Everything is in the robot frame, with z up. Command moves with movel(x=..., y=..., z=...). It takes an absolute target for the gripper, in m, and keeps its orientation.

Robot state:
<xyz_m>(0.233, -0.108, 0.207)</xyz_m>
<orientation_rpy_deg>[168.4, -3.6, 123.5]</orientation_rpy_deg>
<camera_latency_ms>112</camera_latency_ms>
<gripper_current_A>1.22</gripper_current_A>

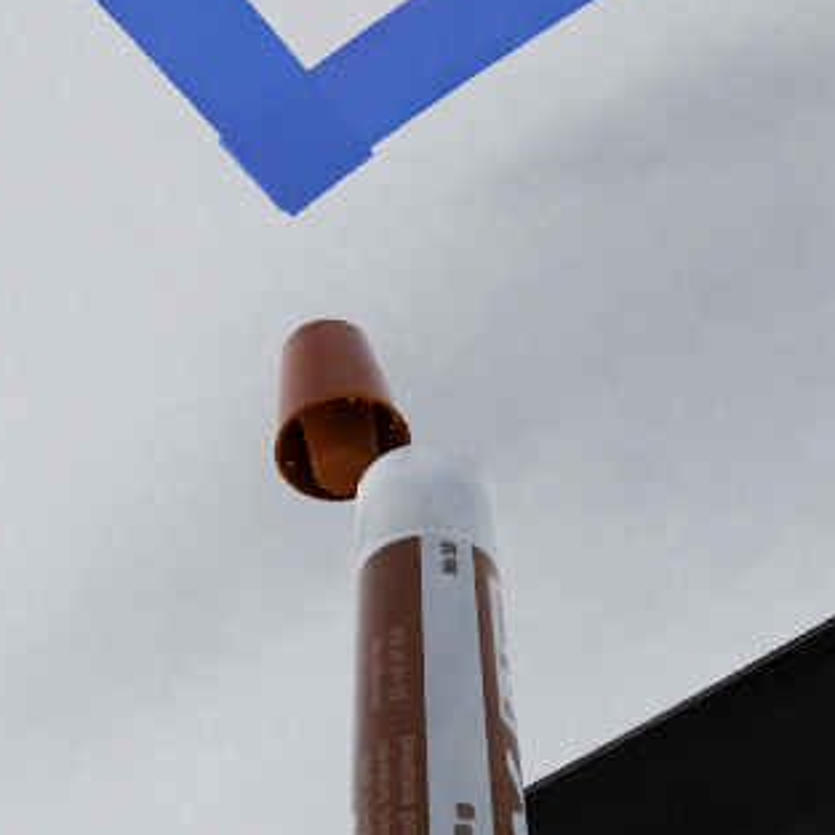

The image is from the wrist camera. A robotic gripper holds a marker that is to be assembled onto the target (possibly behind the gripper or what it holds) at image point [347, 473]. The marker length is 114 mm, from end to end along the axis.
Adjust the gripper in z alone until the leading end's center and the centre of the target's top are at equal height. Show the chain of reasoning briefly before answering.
Now at (0.233, -0.108, 0.207)
Move by (0.000, 0.000, -0.009)
x: 0.233 + 0.000 = 0.233
y: -0.108 + 0.000 = -0.108
z: 0.207 - 0.009 = 0.198
Answer: movel(x=0.233, y=-0.108, z=0.198)

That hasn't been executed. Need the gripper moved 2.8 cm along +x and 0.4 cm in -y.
movel(x=0.261, y=-0.112, z=0.207)
